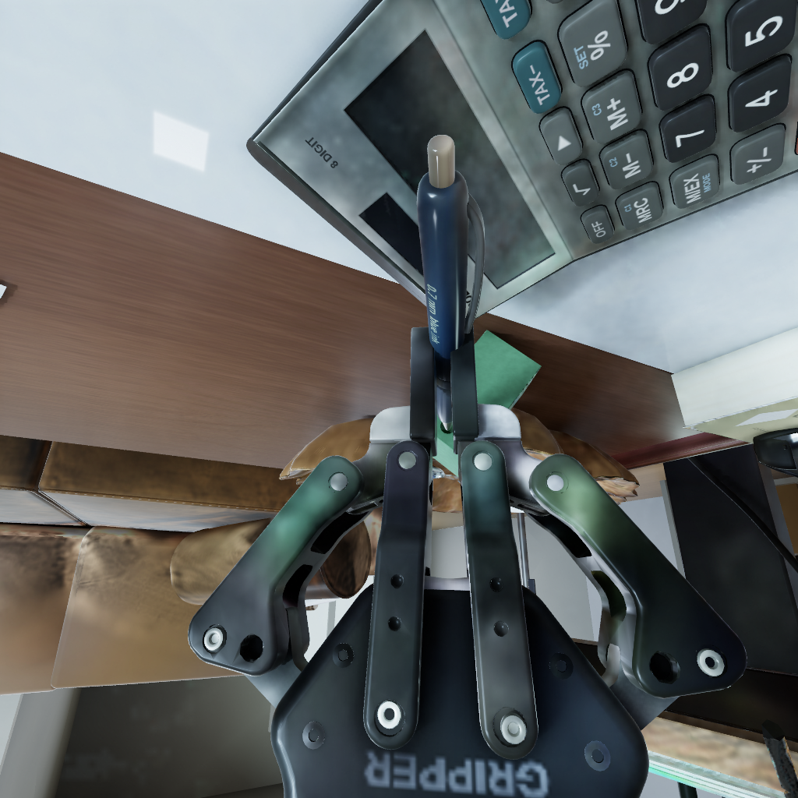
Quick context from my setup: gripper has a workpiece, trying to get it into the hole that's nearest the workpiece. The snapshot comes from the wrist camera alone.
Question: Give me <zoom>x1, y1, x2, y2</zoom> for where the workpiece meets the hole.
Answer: <zoom>410, 370, 510, 470</zoom>
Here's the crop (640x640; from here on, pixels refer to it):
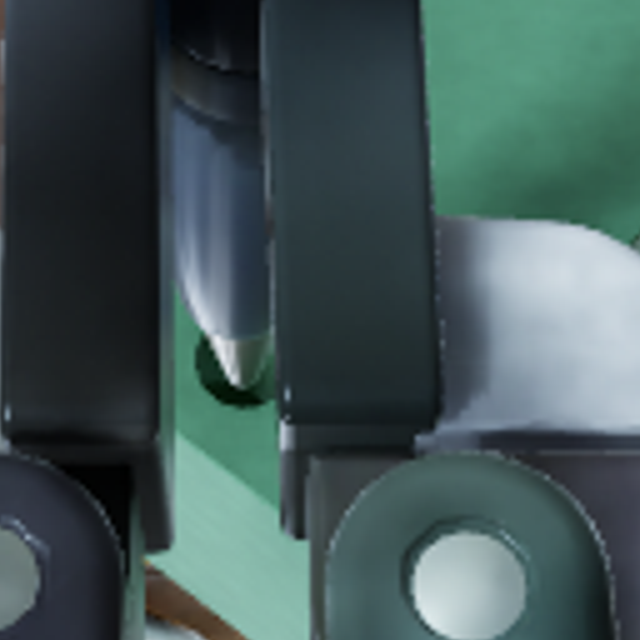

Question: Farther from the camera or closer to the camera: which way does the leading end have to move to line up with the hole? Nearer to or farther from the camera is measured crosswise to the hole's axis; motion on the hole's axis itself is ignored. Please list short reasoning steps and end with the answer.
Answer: Leading end at (243, 378), hole at (243, 361)
Gap along the axis ≈ 0.9 mm
Pushed straight in, it lands at (241, 381)
Its miss has a component of 19.8 px closer to the camera
Scale that way ≈ 12.78 px/mm
Offset = 19.8 / 12.78 = 1.5 mm
=> farther

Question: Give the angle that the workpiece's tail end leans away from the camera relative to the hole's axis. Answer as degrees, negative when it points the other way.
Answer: 1
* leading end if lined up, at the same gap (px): (244, 357)
